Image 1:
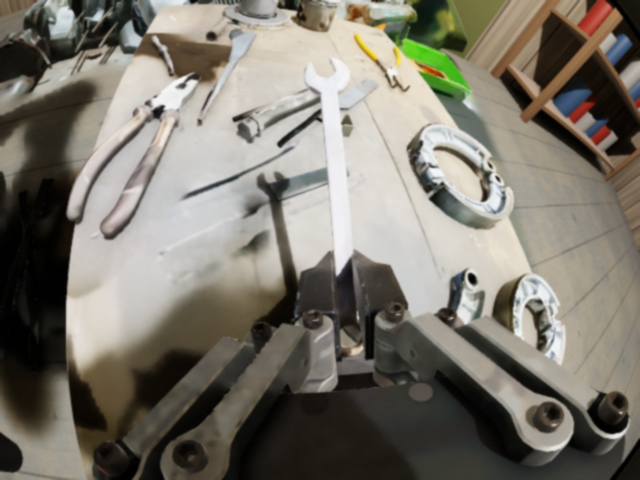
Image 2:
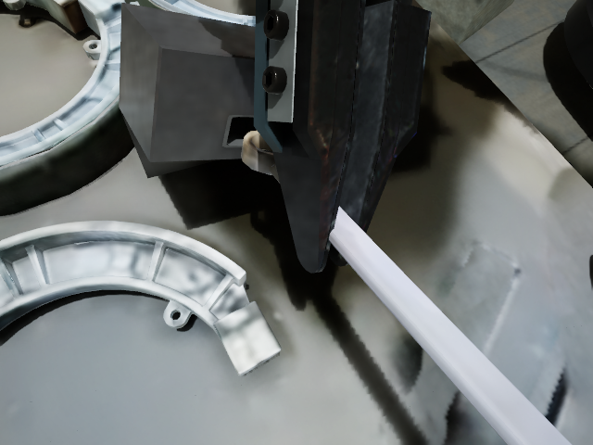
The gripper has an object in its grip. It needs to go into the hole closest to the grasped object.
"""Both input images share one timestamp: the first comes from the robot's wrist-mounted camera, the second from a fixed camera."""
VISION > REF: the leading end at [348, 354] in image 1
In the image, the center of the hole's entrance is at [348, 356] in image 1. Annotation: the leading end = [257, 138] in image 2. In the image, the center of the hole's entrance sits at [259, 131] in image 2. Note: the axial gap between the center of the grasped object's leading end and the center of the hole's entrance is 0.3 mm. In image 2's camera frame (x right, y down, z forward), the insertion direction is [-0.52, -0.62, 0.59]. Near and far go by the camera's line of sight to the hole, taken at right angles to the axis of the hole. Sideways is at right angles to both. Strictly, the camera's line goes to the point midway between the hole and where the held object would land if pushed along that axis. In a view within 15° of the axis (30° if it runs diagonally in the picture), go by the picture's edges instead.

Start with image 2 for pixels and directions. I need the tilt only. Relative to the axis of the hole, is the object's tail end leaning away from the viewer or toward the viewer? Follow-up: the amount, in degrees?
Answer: Toward, 1.1 deg
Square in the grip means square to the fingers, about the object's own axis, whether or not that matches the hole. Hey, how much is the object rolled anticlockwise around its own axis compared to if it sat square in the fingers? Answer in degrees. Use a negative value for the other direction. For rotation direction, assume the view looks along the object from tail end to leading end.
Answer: 3.7
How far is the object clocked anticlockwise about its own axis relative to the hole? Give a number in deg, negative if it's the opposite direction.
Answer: 3.3
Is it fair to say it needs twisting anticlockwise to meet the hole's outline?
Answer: No
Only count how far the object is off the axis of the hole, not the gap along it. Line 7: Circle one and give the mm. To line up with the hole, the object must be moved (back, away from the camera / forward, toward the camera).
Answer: Forward, toward the camera, 1.1 mm
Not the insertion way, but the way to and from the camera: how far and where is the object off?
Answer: 1.1 mm too far from the camera
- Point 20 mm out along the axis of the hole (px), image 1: [345, 313]
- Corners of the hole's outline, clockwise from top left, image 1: [326, 355], [369, 351], [372, 357], [325, 362]
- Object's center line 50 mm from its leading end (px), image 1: [342, 244]
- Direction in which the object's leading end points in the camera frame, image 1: [0.06, 1.00, -0.07]
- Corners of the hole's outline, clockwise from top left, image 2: [232, 116], [290, 118], [282, 145], [226, 146]
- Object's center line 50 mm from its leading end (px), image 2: [355, 244]
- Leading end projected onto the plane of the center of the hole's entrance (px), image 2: [257, 137]
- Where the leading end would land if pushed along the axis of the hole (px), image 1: [348, 355]
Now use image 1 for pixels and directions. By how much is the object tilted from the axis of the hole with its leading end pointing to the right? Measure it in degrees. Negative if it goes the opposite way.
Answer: -1.0
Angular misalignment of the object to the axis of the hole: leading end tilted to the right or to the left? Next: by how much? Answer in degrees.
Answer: Left, 1.0 deg
